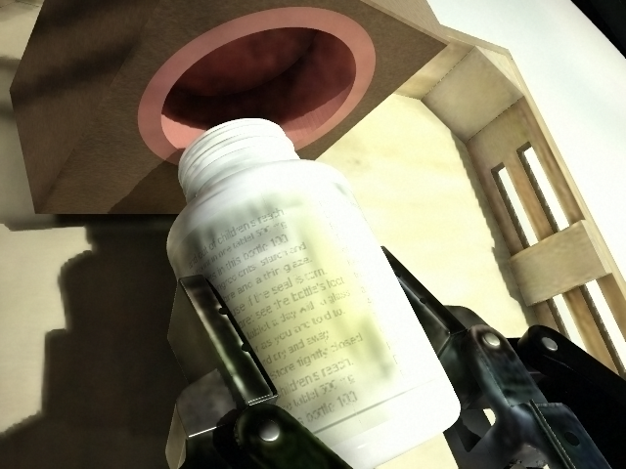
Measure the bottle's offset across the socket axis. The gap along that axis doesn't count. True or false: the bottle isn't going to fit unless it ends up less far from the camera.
True
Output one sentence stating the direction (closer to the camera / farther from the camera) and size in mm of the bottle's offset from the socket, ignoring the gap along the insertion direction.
The bottle is 17.0 mm farther from the camera.
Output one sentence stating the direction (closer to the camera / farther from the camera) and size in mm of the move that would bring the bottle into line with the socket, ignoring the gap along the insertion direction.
Move it 17.0 mm closer to the camera.
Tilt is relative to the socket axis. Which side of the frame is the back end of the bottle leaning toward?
Right
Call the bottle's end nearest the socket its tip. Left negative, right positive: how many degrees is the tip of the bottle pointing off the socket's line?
-2.7°
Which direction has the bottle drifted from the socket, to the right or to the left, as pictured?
It has drifted to the left.
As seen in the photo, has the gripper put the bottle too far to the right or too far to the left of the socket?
It has put it too far to the left.
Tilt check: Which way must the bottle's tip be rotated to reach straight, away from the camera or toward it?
The tip must be rotated 4.2° toward the camera.
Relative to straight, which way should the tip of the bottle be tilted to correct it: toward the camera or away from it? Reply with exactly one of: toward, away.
toward
